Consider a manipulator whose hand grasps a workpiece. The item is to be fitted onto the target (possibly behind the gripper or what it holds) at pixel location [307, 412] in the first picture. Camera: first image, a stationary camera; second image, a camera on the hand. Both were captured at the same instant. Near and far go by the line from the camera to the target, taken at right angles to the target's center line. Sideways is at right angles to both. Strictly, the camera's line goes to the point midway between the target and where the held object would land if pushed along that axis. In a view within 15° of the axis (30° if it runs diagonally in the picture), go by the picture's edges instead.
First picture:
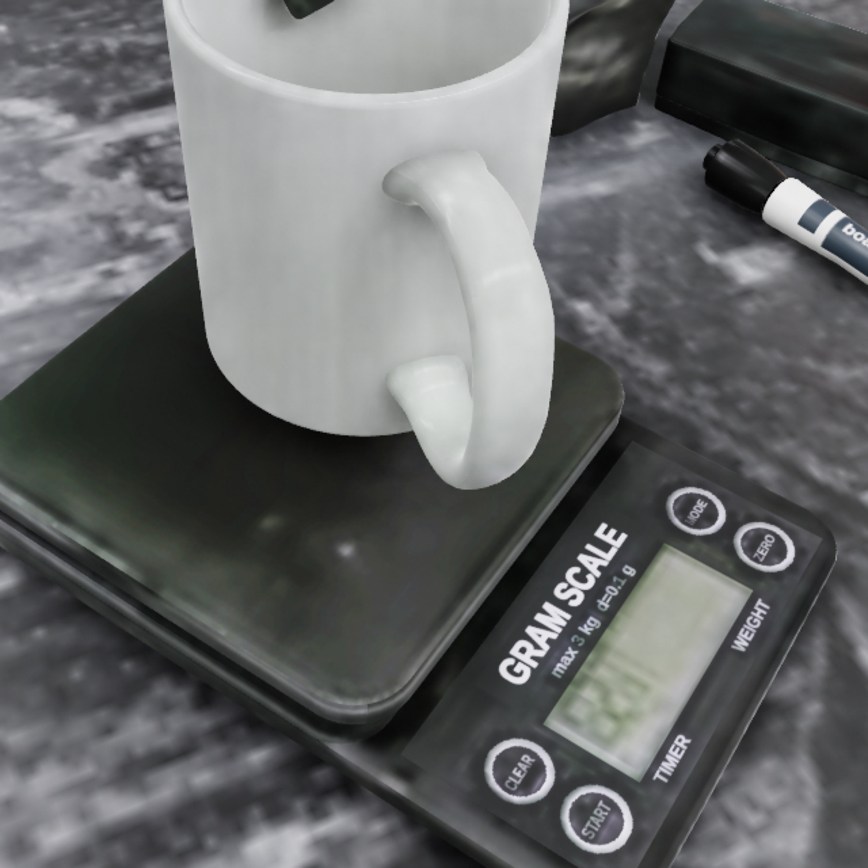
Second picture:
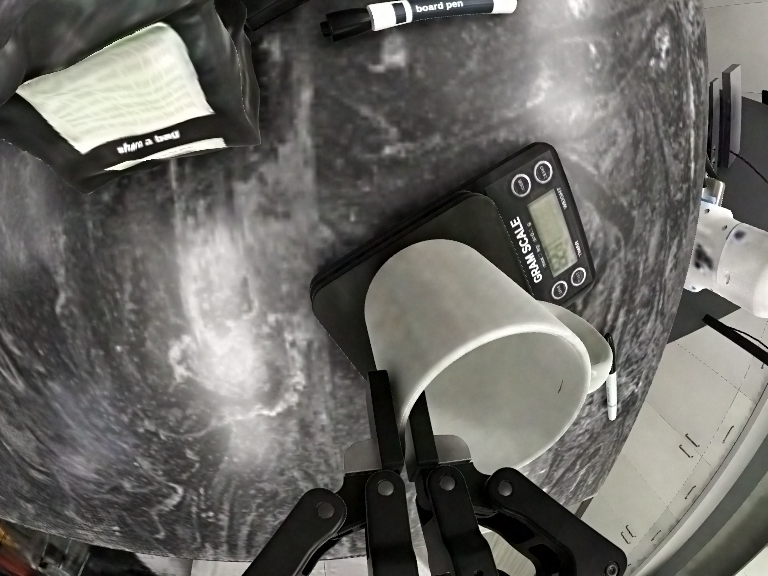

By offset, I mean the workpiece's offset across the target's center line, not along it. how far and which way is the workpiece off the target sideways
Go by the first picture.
13.4 mm right

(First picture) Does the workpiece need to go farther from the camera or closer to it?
Closer to the camera, by 19.8 mm.

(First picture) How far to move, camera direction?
19.8 mm toward the camera.

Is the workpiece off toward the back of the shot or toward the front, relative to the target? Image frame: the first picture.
Toward the back

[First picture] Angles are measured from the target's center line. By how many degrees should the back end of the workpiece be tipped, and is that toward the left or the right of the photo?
2°, toward the right.

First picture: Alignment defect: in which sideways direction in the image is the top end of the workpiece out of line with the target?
Left

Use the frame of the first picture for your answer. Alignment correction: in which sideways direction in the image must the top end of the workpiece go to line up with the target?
Right
